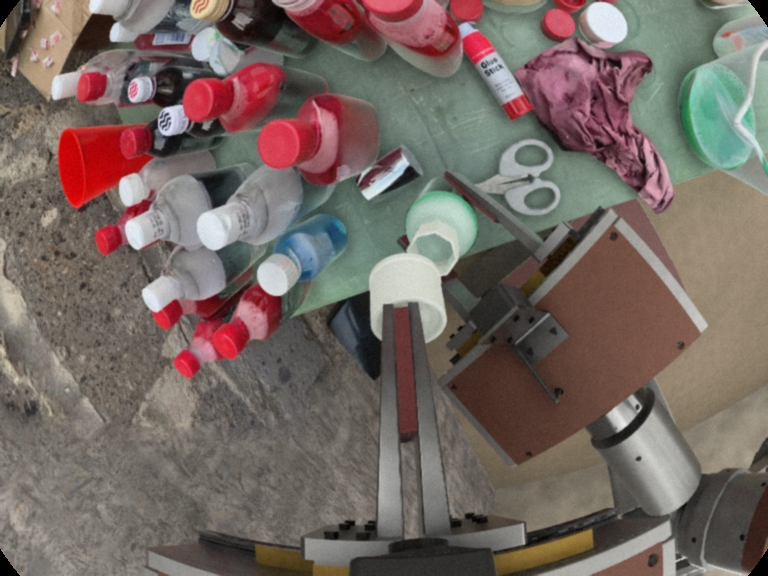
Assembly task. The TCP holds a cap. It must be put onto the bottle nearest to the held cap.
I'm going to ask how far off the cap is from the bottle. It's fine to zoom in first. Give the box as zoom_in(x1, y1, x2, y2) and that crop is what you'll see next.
zoom_in(370, 200, 540, 370)
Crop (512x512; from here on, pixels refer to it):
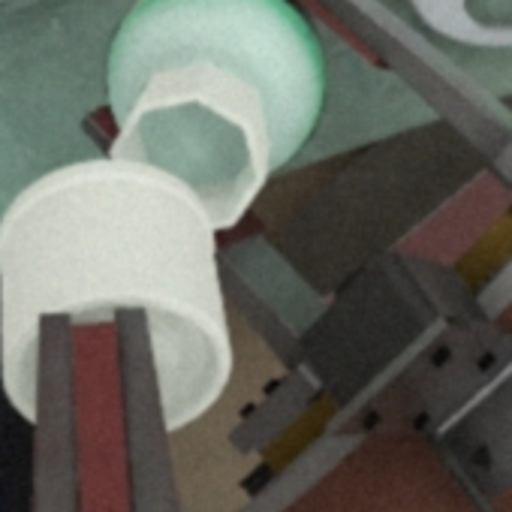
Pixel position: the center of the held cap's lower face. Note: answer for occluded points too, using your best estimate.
[104, 239]
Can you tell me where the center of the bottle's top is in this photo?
[187, 166]
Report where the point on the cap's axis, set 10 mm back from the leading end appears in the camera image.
[109, 288]
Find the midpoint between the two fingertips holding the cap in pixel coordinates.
[92, 366]
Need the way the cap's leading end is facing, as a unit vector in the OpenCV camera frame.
[-0.02, -0.69, 0.73]
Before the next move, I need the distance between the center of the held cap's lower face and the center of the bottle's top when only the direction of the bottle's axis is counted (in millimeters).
22.5 mm
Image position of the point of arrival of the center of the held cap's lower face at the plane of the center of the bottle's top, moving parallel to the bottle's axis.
[131, 178]
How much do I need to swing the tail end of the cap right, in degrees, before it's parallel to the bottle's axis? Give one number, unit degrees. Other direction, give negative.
-19
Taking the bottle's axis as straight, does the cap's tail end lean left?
No
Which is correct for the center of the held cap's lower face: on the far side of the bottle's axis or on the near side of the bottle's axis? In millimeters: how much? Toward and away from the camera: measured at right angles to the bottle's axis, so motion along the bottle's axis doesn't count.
Far side, 5.8 mm
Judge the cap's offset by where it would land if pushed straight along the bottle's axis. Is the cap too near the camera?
No
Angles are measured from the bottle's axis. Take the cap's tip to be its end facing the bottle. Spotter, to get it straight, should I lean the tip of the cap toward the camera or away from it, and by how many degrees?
Away from the camera, 10°
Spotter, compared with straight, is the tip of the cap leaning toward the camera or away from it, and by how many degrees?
Toward the camera, 10°
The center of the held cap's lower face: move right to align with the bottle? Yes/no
Yes
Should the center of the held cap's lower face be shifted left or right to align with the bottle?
Right
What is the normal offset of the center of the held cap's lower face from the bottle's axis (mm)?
9.7 mm
